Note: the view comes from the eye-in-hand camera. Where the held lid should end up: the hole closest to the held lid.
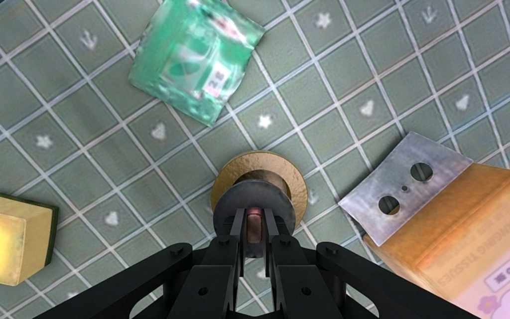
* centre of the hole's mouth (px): (260, 200)
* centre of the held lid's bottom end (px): (254, 210)
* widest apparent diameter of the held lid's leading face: 66 px
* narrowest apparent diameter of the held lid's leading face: 62 px
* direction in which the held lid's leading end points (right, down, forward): [0.00, -0.16, 0.99]
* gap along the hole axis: 23.8 mm
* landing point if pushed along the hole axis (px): (253, 199)

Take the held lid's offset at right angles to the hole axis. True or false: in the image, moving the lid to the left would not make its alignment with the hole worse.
False

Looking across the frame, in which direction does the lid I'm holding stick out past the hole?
To the left.

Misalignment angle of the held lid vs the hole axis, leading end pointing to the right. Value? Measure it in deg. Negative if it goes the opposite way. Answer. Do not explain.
4

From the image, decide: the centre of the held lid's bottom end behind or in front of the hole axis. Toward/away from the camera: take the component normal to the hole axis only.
in front
